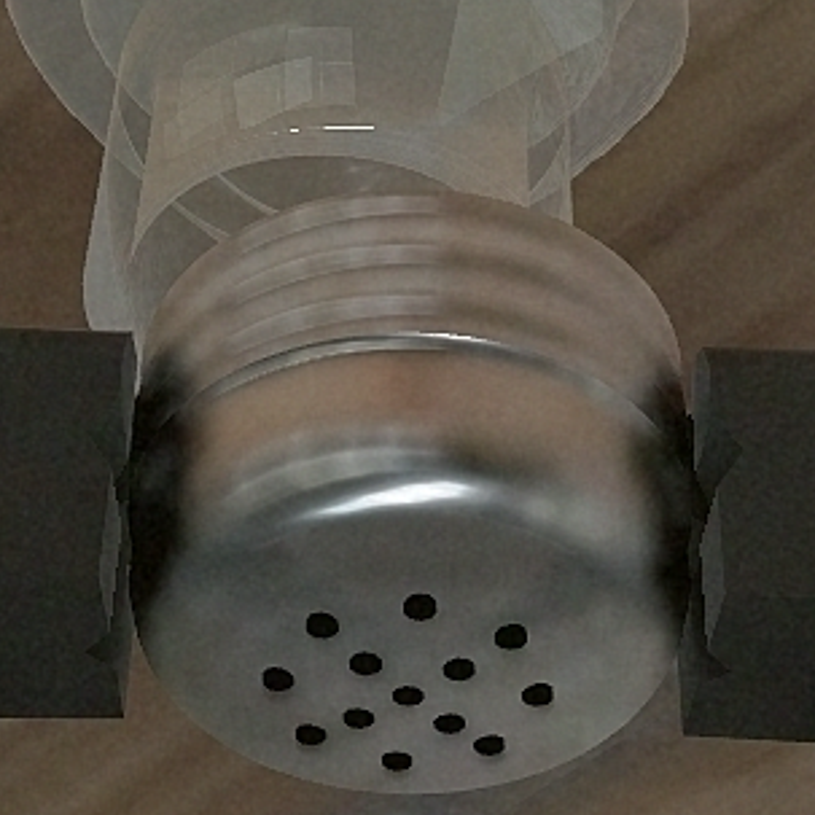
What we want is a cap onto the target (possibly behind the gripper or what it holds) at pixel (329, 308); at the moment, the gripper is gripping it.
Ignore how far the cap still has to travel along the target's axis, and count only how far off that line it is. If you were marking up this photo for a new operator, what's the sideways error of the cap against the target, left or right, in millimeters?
Right, 5 mm
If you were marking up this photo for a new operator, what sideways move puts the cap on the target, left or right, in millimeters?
Left, 5 mm
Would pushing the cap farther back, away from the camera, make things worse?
Yes
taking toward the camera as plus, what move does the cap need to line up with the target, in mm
+2 mm
